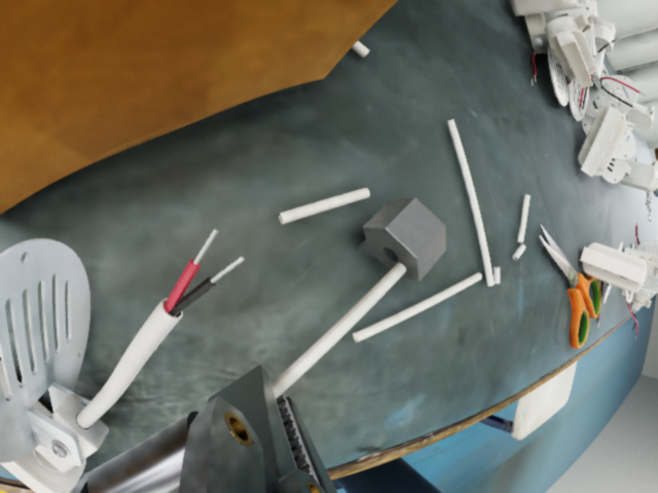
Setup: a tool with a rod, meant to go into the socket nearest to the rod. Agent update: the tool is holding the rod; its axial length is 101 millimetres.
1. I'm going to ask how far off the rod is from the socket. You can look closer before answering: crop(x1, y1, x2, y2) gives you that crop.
crop(320, 210, 430, 320)
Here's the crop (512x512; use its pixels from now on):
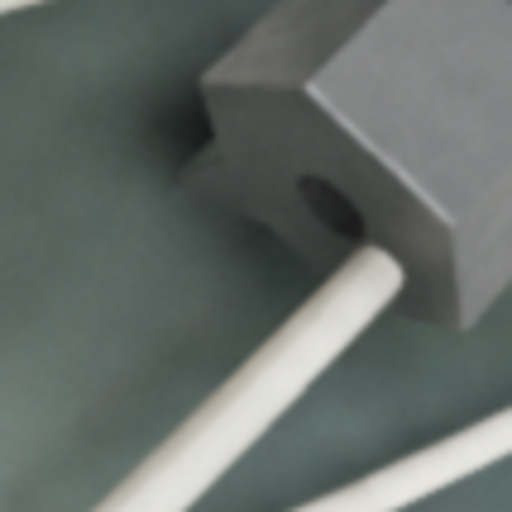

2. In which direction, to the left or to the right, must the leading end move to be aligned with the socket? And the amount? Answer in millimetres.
Left, 7.2 mm

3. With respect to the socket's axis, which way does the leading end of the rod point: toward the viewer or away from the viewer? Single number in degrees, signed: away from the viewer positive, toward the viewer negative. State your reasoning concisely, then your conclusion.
If it were straight, the rod would be seen about 67° from end-on
It's seen about 56° from end-on
Its rear end leans 67 - 56 = 11° toward the viewer, so its leading end points away from the viewer
Final answer: 11
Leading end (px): (379,268)
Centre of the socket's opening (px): (330,207)
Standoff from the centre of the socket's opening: 1.4 mm
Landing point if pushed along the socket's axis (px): (388,258)
